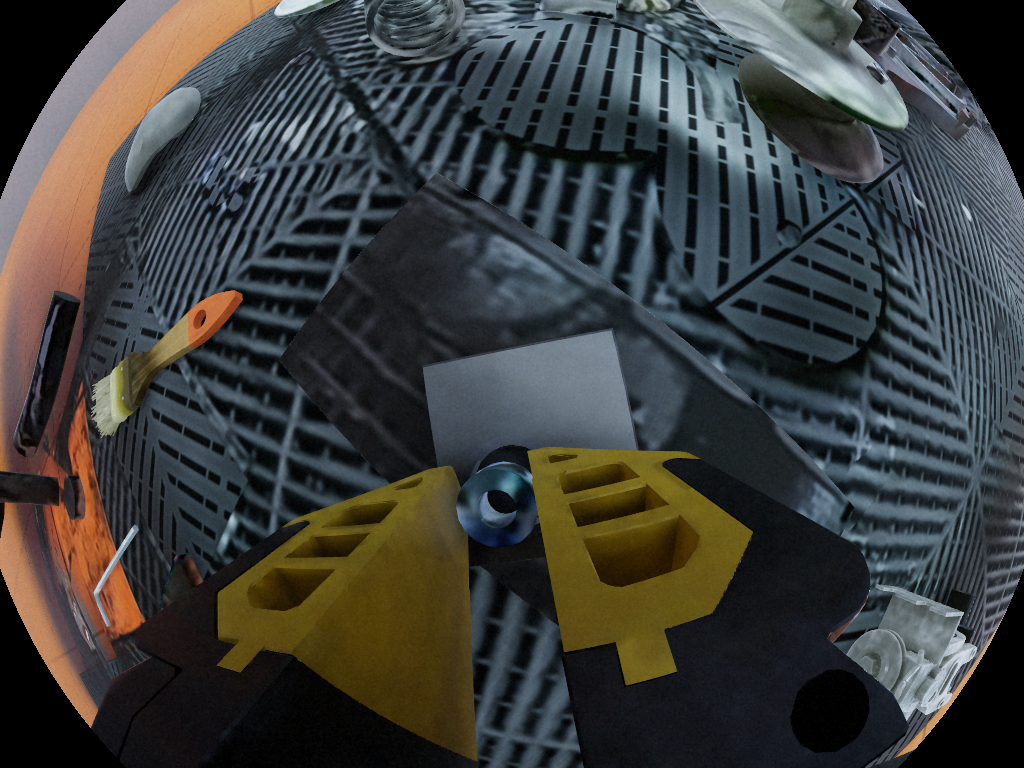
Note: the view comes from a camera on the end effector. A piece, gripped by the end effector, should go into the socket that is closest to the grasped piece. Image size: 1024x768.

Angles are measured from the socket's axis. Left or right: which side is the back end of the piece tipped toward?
Left
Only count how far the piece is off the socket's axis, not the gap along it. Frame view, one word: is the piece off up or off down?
down
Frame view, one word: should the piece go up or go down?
up
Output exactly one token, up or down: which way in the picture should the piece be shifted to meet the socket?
up
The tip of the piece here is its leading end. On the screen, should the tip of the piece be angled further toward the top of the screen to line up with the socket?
No
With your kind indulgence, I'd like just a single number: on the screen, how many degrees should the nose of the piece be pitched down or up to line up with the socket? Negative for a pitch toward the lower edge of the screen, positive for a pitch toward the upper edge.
-3.5°
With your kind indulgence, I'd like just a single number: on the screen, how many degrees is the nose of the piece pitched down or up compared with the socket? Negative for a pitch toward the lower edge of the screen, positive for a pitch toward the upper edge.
+3.5°
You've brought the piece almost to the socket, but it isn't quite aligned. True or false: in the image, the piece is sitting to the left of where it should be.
True
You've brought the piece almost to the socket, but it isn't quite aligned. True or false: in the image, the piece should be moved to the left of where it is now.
False
